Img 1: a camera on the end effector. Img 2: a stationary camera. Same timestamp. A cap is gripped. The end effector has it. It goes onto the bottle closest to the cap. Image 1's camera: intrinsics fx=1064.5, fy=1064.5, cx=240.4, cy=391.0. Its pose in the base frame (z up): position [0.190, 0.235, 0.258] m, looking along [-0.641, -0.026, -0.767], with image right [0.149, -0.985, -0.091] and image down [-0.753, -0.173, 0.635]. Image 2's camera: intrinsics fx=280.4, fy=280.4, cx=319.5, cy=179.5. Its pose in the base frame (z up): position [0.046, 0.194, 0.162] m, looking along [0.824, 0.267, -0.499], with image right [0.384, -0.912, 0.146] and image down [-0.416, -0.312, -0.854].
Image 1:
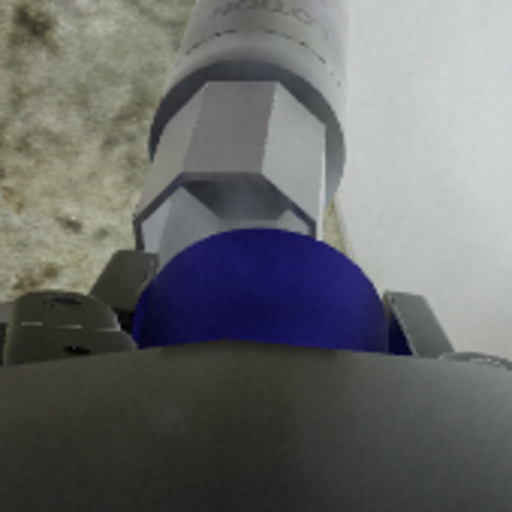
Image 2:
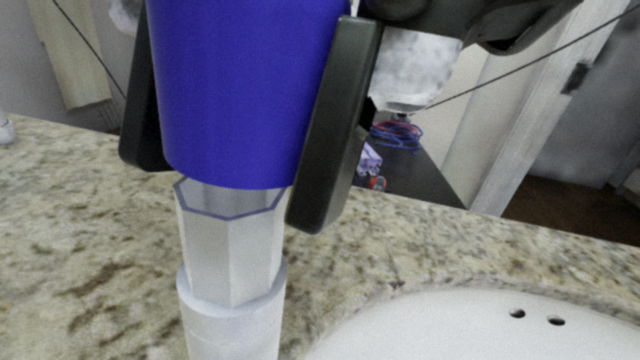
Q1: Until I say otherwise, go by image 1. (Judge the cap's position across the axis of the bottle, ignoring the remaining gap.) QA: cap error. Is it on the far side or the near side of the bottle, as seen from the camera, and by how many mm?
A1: Far side, 3 mm

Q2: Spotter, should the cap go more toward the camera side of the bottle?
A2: Yes

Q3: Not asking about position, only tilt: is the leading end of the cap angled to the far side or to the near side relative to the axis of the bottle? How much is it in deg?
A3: far side, 1°

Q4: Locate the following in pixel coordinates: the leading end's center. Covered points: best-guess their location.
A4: [263, 335]

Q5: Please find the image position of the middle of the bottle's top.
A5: [226, 255]

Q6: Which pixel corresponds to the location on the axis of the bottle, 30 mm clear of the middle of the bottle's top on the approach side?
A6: [203, 376]

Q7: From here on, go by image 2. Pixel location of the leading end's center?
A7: [250, 148]

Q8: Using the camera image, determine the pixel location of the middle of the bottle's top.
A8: [232, 185]

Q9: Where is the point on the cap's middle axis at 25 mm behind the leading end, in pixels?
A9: [255, 28]

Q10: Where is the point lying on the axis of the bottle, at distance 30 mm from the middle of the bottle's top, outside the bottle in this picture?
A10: [231, 72]

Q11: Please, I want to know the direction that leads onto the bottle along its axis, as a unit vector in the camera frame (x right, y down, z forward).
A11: [-0.15, 0.85, 0.50]

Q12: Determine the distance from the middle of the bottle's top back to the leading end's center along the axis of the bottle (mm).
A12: 15 mm

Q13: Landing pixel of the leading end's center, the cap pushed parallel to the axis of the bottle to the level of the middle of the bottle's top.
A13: [249, 199]

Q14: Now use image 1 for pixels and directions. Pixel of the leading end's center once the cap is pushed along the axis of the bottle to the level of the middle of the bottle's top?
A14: [270, 279]
